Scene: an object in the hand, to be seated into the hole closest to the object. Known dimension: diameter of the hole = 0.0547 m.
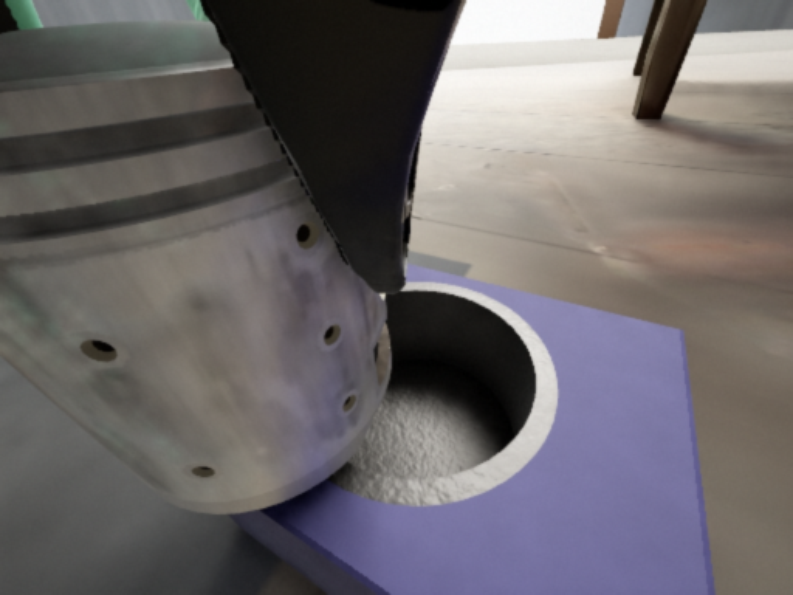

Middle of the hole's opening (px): [414, 360]
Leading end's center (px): [271, 379]
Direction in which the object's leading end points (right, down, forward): [0.06, 0.79, 0.62]
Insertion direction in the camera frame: [0.06, 0.78, 0.62]
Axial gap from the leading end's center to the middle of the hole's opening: 2.9 mm
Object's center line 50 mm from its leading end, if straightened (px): [163, 139]
